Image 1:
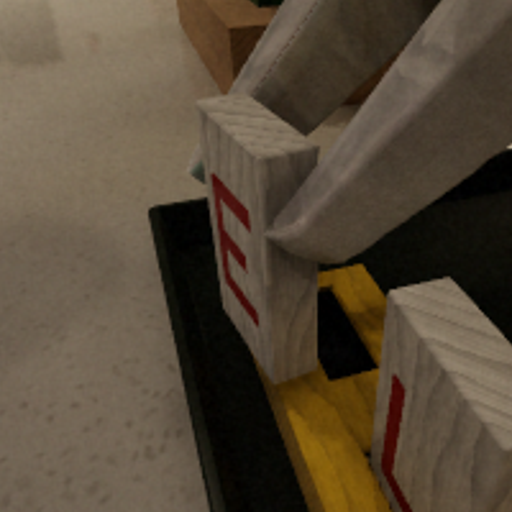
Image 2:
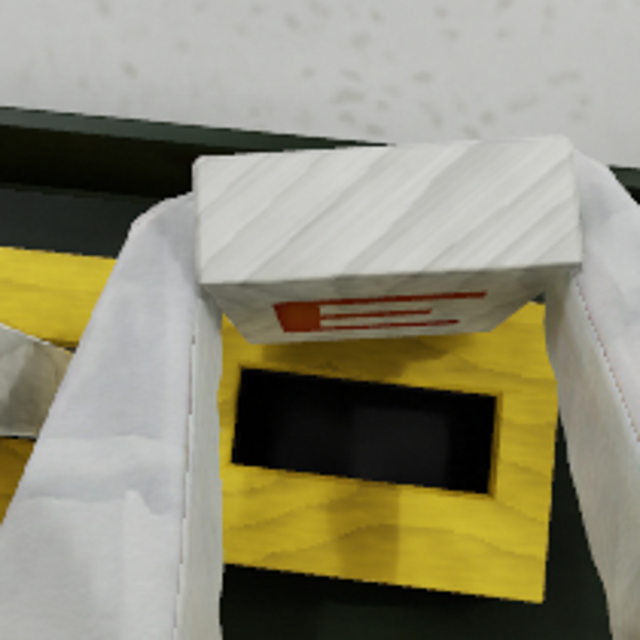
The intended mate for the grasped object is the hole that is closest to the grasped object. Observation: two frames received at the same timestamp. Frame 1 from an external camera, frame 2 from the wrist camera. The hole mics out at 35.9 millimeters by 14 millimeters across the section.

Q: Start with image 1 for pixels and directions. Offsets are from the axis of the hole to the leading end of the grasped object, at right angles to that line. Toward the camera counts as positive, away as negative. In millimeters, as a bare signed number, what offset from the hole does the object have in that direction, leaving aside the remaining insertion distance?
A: 6.5
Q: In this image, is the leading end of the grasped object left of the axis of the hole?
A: Yes
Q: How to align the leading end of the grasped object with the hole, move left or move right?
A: Right
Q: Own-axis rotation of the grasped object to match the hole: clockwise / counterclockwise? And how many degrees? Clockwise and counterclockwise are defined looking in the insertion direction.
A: 9° clockwise
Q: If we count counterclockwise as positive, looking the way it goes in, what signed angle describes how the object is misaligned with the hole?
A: 9°
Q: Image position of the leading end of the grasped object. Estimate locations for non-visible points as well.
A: (267, 337)
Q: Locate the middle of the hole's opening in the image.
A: (330, 328)
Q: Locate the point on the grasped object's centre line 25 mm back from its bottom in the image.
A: (261, 256)
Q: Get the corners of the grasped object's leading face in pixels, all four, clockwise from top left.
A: (222, 308), (262, 296), (318, 370), (274, 387)
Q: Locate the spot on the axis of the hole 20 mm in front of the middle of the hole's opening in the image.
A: (332, 267)
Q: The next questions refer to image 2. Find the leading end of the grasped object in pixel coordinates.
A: (366, 295)
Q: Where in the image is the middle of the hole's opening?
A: (363, 429)
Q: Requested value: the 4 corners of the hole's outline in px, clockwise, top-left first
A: (238, 363), (500, 392), (491, 498), (226, 466)
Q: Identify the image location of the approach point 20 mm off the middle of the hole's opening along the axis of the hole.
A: (365, 424)
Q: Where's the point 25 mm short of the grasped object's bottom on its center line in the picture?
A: (373, 265)
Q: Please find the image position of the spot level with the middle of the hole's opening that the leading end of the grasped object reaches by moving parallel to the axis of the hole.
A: (366, 298)
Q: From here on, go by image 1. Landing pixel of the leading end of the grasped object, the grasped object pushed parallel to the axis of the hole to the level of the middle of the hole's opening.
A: (268, 346)
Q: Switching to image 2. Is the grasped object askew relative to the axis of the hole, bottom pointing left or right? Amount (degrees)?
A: 1° left
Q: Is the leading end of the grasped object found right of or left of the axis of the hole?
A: Right
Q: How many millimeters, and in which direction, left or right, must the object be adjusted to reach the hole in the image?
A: 0.7 mm, left
